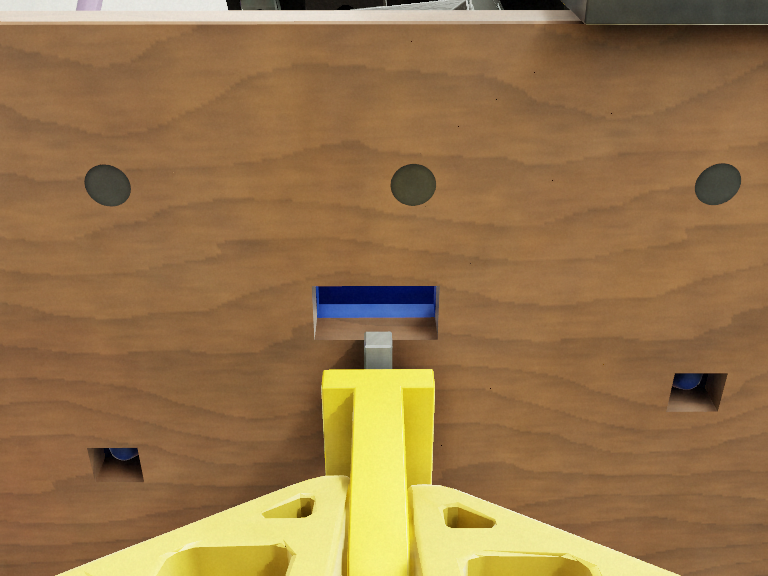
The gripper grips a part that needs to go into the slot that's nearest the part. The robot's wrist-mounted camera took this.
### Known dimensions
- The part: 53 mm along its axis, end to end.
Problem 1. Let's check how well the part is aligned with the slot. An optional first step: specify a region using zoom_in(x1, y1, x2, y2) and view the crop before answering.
zoom_in(220, 116, 680, 576)
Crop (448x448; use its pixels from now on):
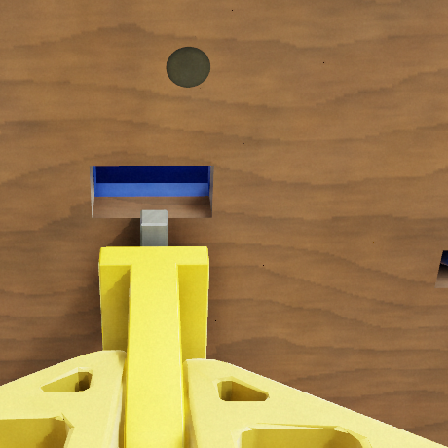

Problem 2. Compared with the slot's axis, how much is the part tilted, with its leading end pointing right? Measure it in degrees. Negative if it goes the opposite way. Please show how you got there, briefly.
Leading end at (154, 252)
30 mm back along its center line: (154, 399)
If it were straight, that would be at (154, 401)
The difference has a component of 0.6 px right
At about 8.22 px/mm, that's 0.6 / 8.22 = 0.1 mm
Its back end leans asin(0.1 / 30) = 0° that way
Answer: 0

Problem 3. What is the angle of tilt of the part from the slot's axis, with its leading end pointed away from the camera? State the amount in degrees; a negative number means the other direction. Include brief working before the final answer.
Leading end at (154, 252)
30 mm back along its center line: (154, 399)
If it were straight, that would be at (154, 401)
The difference has a component of 2.4 px towards the camera
At about 5.83 px/mm, that's 2.4 / 5.83 = 0.4 mm
Its back end leans asin(0.4 / 30) = 1° that way, so its leading end points away from the camera
Answer: 1

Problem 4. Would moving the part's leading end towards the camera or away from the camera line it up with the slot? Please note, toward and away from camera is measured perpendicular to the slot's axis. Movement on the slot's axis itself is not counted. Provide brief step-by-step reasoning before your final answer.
Leading end at (154, 252), slot at (151, 192)
Gap along the axis ≈ 0.7 mm
Pushed straight in, it lands at (154, 250)
Its miss has a component of 57.9 px away from the camera
Scale that way ≈ 5.46 px/mm
Offset = 57.9 / 5.46 = 10.6 mm
Answer: Towards
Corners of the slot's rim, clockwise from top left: (89, 166), (213, 166), (211, 216), (92, 217)
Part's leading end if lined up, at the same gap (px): (151, 194)
